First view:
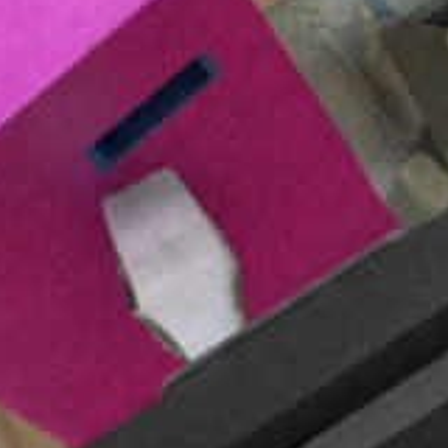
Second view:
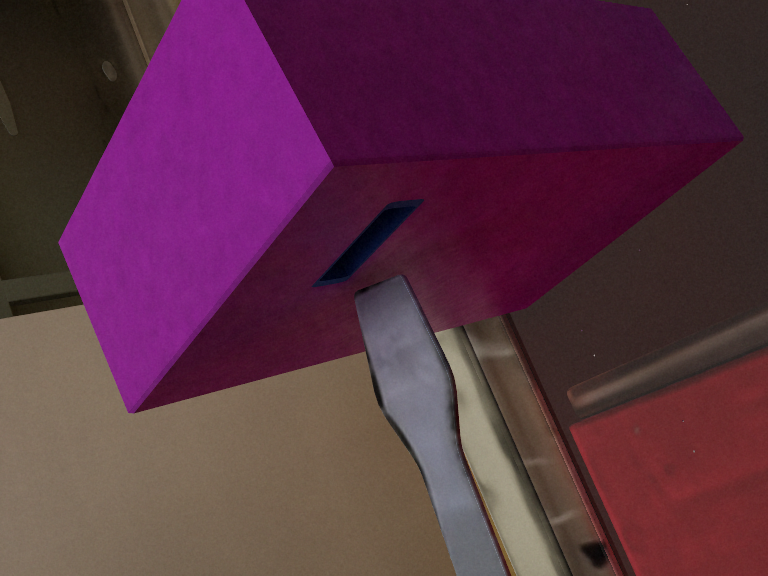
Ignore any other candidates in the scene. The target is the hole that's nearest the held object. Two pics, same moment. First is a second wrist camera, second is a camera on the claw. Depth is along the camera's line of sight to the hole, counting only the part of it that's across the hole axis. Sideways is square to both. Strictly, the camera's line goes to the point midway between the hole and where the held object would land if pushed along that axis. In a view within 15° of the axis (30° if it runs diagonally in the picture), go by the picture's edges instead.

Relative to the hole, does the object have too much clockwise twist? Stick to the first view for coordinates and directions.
Yes.
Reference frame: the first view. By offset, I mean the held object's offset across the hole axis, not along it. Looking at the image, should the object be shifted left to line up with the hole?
No
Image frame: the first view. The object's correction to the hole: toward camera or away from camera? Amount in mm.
Toward camera, 7 mm.
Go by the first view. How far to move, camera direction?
7 mm toward the camera.
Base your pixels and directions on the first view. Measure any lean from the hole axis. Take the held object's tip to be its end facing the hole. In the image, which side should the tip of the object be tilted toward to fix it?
Left
